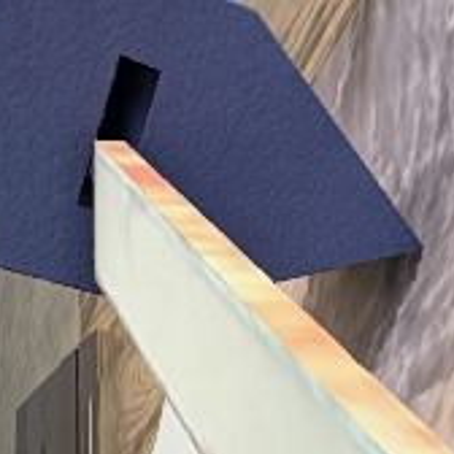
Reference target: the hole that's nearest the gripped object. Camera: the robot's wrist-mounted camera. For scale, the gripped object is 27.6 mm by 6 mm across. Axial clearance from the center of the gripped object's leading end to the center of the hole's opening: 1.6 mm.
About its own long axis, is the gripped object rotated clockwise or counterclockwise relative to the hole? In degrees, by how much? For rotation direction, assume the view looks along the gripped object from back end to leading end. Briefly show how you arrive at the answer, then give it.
Across its leading end, its midline runs from (93, 211) to (123, 212)
Matched to the hole, that would run from (94, 207) to (123, 216)
So it's rolled about 16° counterclockwise
=> counterclockwise, 16°
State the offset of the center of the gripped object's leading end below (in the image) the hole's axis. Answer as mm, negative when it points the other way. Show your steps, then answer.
Leading end at (109, 211), hole at (118, 139)
Gap along the axis ≈ 1.6 mm
Pushed straight in, it lands at (107, 209)
Its miss has a component of 69.1 px down in the image
Scale that way ≈ 5.11 px/mm
Offset = 69.1 / 5.11 = 13.5 mm
=> 13.5
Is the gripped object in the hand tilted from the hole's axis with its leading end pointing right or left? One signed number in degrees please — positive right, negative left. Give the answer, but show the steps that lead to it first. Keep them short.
Leading end at (109, 211)
50 mm back along its center line: (169, 289)
If it were straight, that would be at (163, 296)
The difference has a component of 6.7 px right
At about 6.16 px/mm, that's 6.7 / 6.16 = 1.1 mm
Its back end leans asin(1.1 / 50) = 1° that way, so its leading end points left
=> -1
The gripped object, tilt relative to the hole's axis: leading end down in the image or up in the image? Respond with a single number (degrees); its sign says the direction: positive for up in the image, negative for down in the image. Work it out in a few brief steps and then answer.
Leading end at (109, 211)
50 mm back along its center line: (169, 289)
If it were straight, that would be at (163, 296)
The difference has a component of 5.6 px up in the image
At about 5.9 px/mm, that's 5.6 / 5.9 = 0.9 mm
Its back end leans asin(0.9 / 50) = 1° that way, so its leading end points down in the image
=> -1
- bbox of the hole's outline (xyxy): [76, 54, 161, 217]
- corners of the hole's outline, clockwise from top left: (119, 54), (161, 71), (116, 217), (76, 204)
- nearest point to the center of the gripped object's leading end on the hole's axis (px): (119, 140)
